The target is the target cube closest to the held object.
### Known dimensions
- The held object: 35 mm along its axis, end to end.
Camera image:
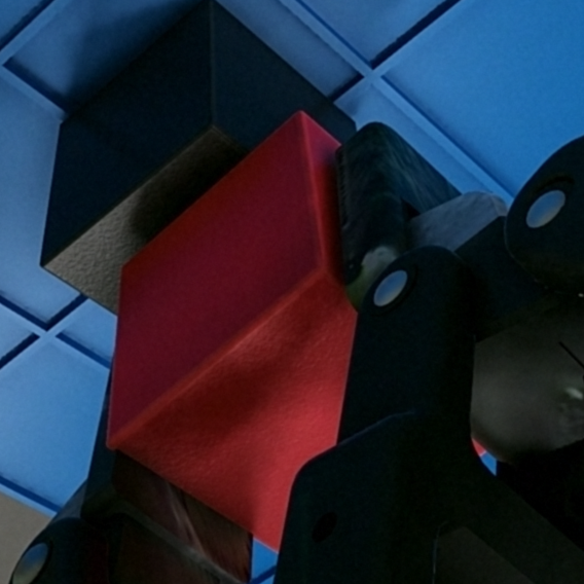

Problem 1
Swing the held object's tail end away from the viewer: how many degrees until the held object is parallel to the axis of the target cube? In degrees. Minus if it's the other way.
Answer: 6

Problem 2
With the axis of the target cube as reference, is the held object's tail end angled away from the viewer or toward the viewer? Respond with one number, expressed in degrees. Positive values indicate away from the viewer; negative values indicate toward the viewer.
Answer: -6

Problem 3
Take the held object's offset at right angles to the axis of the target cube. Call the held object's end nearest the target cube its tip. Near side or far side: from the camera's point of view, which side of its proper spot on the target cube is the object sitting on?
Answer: Near side

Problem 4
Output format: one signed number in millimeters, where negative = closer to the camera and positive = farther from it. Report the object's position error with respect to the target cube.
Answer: -3

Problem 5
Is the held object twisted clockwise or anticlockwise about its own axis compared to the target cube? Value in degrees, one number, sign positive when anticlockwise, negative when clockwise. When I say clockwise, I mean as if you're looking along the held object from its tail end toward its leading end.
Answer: 1

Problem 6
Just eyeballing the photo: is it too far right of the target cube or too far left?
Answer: It's too far right.
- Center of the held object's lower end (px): [297, 260]
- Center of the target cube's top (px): [212, 263]
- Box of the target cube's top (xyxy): [35, 121, 384, 382]
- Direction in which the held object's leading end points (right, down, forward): [-0.11, -0.54, 0.84]
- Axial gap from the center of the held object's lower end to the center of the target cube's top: 4 mm
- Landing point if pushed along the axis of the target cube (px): [295, 243]
